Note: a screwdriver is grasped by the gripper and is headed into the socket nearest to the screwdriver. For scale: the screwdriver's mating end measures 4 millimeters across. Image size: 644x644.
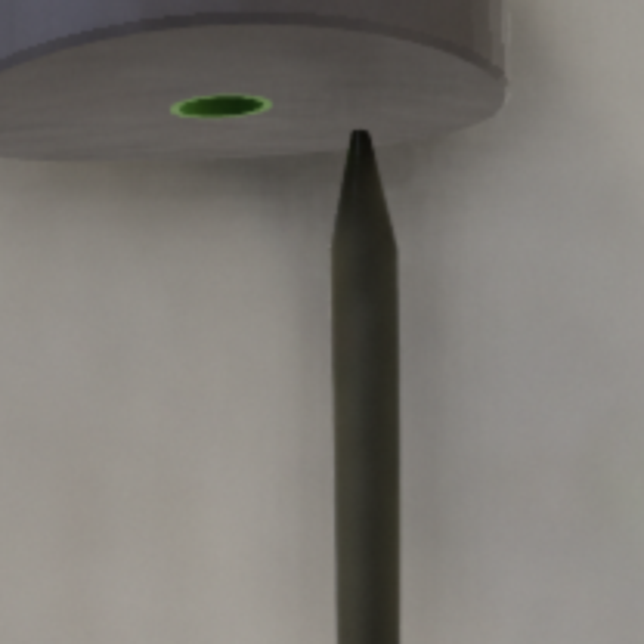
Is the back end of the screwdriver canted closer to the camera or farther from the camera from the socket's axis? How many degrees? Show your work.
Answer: If it were straight, the screwdriver would be seen about 76° from end-on
It's seen about 71° from end-on
Its back end leans 76 - 71 = 5° closer to the camera, so its leading end points farther from the camera
Answer: Closer, 5 degrees
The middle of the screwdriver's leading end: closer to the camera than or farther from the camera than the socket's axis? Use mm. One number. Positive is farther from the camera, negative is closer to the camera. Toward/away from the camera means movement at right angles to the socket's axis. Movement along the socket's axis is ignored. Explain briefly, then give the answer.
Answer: Leading end at [360, 132], socket at [221, 106]
Gap along the axis ≈ 2.6 mm
Pushed straight in, it lands at [359, 93]
Its miss has a component of 9.6 px closer to the camera
Scale that way ≈ 4.0 px/mm
Offset = 9.6 / 4.0 = 2.4 mm
Answer: -2.4
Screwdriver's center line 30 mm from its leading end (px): [367, 603]
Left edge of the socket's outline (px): [178, 110]
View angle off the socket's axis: 75 degrees
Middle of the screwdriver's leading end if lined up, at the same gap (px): [222, 144]
